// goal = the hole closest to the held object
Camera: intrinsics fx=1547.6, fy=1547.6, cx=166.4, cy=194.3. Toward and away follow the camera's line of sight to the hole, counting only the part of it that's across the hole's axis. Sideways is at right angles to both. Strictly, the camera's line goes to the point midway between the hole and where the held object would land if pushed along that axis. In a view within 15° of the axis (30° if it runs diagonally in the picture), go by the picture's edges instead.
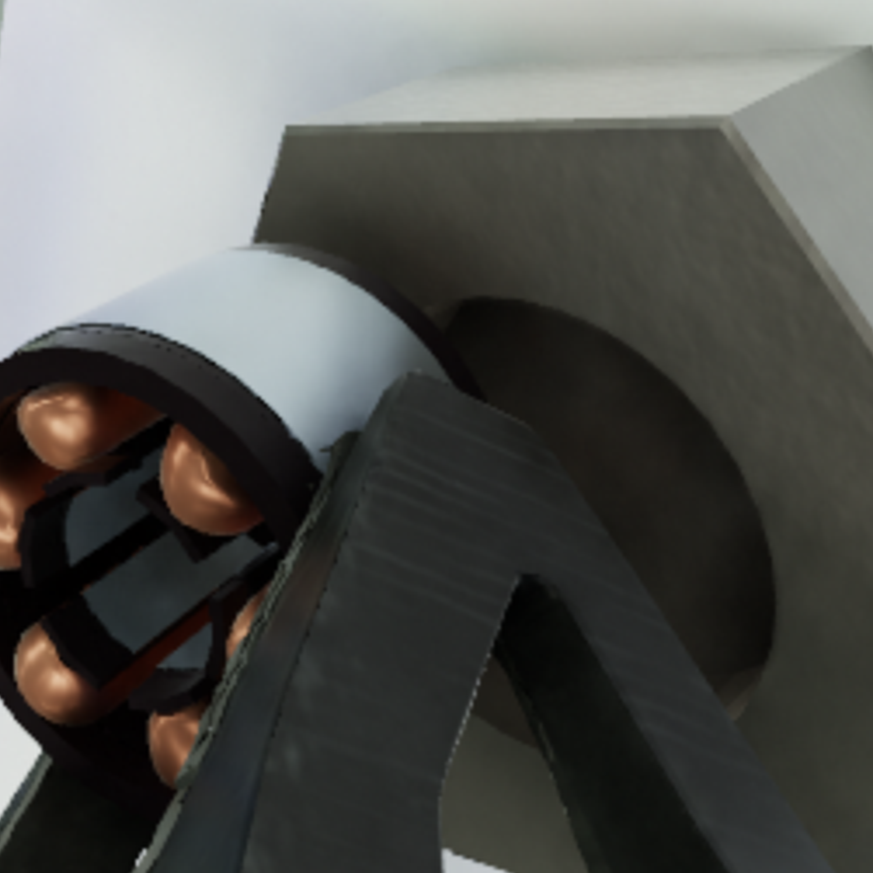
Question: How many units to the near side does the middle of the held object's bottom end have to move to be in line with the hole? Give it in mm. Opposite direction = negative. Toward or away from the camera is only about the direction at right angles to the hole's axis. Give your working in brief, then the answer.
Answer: Leading end at (305, 455), hole at (530, 533)
Gap along the axis ≈ 9.6 mm
Pushed straight in, it lands at (376, 413)
Its miss has a component of 57.9 px to the far side
Scale that way ≈ 9.28 px/mm
Offset = 57.9 / 9.28 = 6.2 mm
So: 6.2
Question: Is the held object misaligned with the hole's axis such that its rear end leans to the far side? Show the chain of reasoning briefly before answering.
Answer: If it were straight, the held object would be seen about 46° from end-on
It's seen about 41° from end-on
Its rear end leans 46 - 41 = 5° to the near side, so its leading end points to the far side
So: no
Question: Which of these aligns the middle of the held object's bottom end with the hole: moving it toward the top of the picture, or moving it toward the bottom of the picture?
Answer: down
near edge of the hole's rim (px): (712, 425)
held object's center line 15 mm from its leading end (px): (194, 536)
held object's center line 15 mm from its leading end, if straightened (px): (176, 530)
